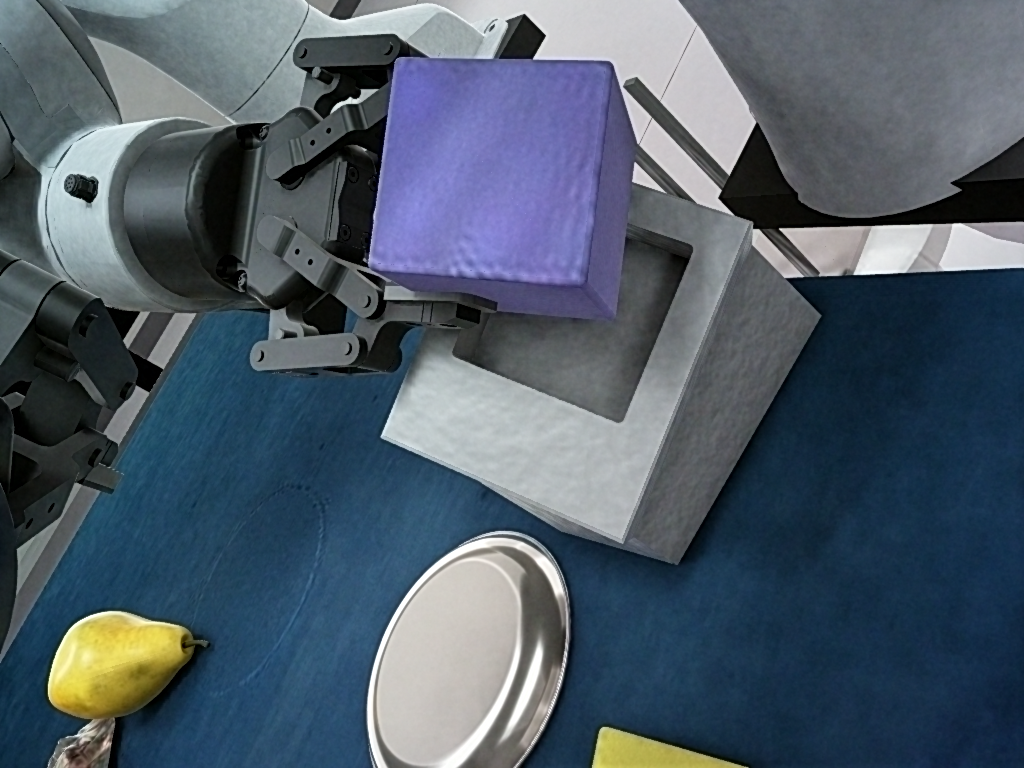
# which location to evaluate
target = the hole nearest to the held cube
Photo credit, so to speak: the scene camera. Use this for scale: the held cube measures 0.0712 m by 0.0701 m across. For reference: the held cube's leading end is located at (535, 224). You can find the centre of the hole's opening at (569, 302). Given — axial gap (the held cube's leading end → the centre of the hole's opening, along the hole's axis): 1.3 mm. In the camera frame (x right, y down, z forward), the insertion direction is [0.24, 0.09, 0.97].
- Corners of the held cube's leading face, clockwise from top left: (458, 131), (637, 139), (616, 321), (437, 306)
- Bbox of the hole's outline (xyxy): [450, 185, 695, 425]
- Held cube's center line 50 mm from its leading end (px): (504, 187)
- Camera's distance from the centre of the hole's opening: 35.7 cm
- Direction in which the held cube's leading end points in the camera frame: [0.23, 0.08, 0.97]
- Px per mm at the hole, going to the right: 2.6
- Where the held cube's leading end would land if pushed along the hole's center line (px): (536, 224)
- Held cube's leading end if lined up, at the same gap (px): (569, 301)
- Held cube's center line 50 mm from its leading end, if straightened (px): (503, 185)

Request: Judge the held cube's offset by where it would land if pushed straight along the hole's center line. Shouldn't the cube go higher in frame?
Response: No

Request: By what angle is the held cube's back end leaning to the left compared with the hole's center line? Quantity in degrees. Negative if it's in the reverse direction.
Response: 0

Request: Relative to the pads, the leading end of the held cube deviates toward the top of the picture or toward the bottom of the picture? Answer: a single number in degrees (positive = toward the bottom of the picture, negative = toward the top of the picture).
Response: -1

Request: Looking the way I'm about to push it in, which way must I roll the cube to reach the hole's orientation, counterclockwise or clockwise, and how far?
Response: Clockwise, 15°.

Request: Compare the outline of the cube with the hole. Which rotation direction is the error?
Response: Counterclockwise

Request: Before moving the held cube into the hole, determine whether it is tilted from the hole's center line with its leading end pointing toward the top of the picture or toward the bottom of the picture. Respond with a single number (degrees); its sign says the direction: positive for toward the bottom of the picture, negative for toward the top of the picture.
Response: -1

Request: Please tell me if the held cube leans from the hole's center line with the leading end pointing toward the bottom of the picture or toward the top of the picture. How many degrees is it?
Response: Up, 1°
